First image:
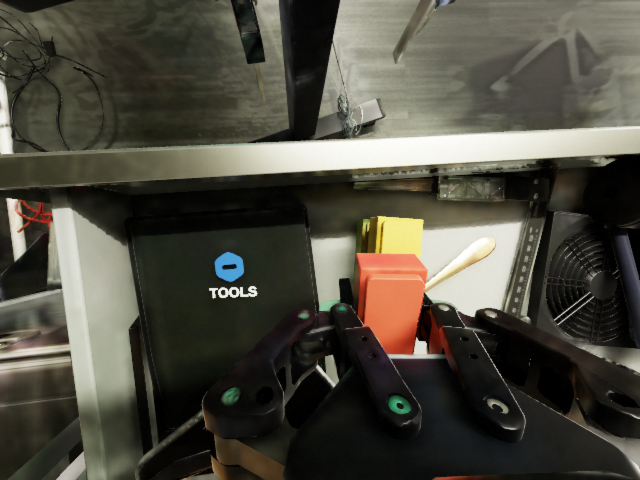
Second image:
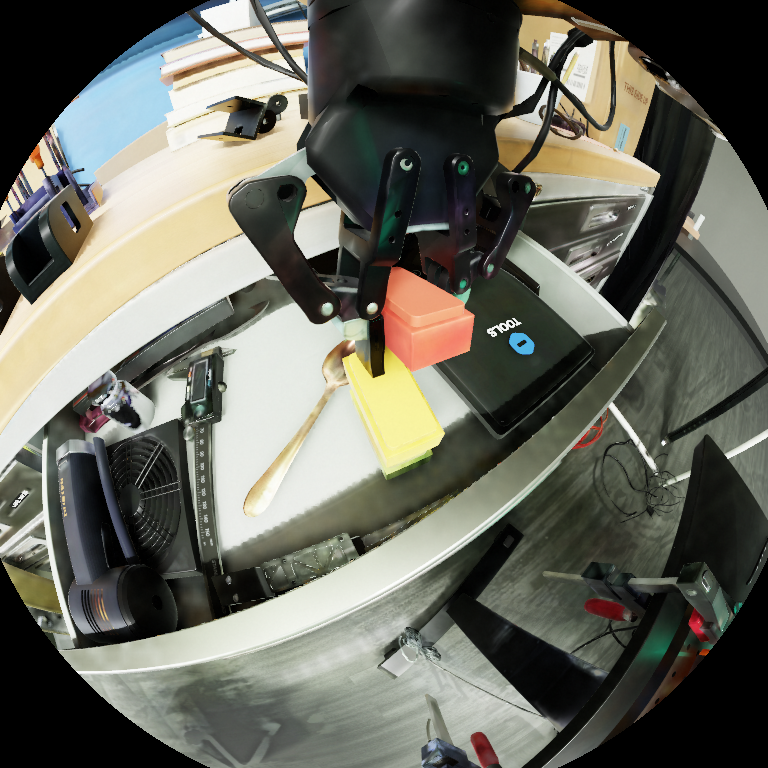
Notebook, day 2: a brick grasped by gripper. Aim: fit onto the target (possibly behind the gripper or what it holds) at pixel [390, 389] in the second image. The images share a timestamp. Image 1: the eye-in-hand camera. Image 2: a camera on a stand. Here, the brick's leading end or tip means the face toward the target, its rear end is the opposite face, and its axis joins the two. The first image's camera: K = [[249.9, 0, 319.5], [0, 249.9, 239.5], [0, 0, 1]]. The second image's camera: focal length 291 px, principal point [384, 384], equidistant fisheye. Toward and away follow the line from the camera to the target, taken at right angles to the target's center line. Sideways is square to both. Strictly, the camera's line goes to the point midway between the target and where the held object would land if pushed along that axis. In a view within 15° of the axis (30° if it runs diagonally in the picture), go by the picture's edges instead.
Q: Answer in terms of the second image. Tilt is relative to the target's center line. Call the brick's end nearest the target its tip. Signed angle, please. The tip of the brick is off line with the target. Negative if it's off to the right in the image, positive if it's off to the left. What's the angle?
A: -4°
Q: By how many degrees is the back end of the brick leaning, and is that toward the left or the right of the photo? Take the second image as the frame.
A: 4°, toward the left.
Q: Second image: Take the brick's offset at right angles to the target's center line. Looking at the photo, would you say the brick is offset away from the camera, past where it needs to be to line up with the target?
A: Yes
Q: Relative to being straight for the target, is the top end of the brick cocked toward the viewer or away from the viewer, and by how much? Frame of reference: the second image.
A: Away from the viewer, 19°
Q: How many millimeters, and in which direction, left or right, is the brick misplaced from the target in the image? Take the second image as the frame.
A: 6 mm, right
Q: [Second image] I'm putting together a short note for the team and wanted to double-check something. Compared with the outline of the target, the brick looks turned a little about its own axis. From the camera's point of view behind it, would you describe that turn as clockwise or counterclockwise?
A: Counterclockwise
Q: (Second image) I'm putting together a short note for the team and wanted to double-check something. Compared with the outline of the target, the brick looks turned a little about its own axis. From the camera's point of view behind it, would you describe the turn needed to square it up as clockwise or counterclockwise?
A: Clockwise
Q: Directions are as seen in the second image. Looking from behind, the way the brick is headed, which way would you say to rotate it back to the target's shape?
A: Clockwise.
